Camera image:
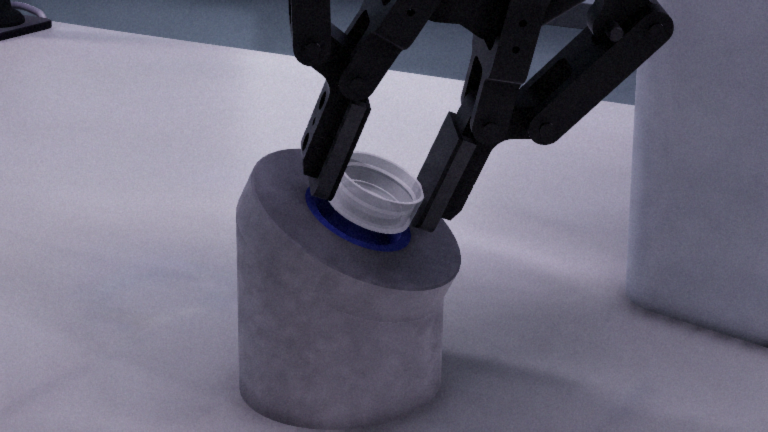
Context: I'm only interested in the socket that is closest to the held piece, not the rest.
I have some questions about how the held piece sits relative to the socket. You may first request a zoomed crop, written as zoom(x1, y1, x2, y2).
zoom(300, 130, 450, 280)
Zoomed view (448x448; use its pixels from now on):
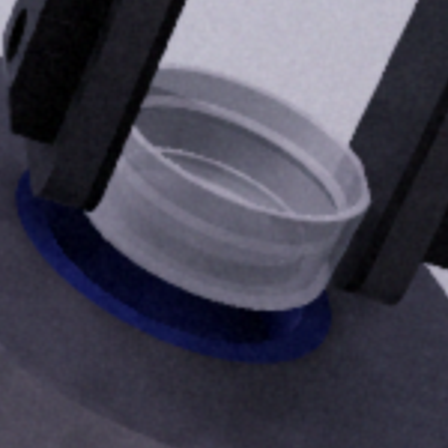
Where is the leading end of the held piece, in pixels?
[199, 234]
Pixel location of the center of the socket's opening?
[174, 254]
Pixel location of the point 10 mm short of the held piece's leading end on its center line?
[233, 162]
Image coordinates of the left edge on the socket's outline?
[49, 189]
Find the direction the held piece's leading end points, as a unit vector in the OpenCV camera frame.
[-0.39, 0.82, 0.43]
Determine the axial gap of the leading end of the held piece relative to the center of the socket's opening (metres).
0.002
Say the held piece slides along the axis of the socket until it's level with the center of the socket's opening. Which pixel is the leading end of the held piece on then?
[191, 250]
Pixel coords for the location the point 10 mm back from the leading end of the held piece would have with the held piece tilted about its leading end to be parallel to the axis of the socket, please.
[235, 165]
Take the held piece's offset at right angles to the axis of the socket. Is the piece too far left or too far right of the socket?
right
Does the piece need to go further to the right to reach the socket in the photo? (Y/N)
N
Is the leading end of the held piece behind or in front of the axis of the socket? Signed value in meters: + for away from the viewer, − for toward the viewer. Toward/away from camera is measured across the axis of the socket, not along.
0.003
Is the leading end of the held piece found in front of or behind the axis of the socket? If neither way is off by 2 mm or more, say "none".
behind
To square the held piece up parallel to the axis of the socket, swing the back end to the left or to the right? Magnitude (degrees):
2° right
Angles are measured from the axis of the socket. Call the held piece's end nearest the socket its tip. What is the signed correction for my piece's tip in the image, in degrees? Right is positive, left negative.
-2°
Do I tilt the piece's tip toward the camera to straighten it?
No.
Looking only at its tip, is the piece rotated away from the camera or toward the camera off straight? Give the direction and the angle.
Toward the camera, 2°
